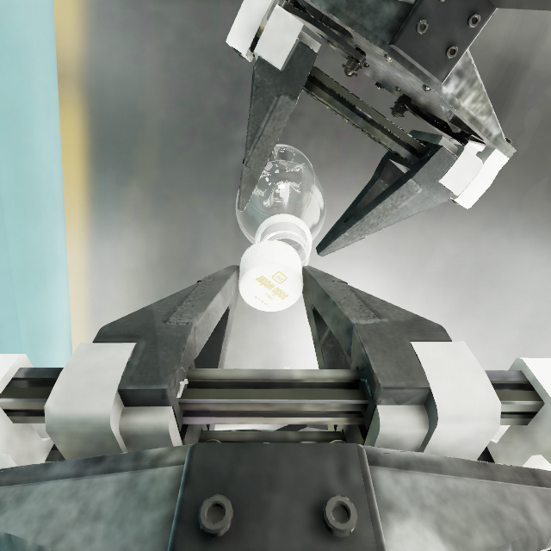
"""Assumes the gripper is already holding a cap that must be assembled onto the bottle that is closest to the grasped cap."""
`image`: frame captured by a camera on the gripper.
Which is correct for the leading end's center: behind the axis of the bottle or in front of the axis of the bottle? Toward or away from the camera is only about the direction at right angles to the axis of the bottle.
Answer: behind

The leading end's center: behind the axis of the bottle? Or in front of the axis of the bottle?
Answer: behind

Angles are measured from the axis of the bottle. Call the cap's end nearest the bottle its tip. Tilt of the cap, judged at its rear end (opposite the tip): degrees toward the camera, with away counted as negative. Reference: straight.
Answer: -8.8°

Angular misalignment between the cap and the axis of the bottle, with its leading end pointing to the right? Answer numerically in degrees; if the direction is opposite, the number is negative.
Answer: -0.1

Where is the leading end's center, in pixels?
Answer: (270, 265)

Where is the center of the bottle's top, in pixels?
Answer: (284, 258)

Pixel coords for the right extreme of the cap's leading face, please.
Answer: (301, 264)

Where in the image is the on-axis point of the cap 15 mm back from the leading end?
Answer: (270, 284)

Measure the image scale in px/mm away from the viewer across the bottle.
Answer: 1.8

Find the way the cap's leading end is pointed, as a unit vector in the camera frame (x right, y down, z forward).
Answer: [-0.01, -0.60, 0.80]

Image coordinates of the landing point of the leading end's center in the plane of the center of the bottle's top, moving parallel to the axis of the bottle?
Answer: (270, 263)

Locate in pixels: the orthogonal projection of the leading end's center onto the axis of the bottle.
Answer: (284, 260)
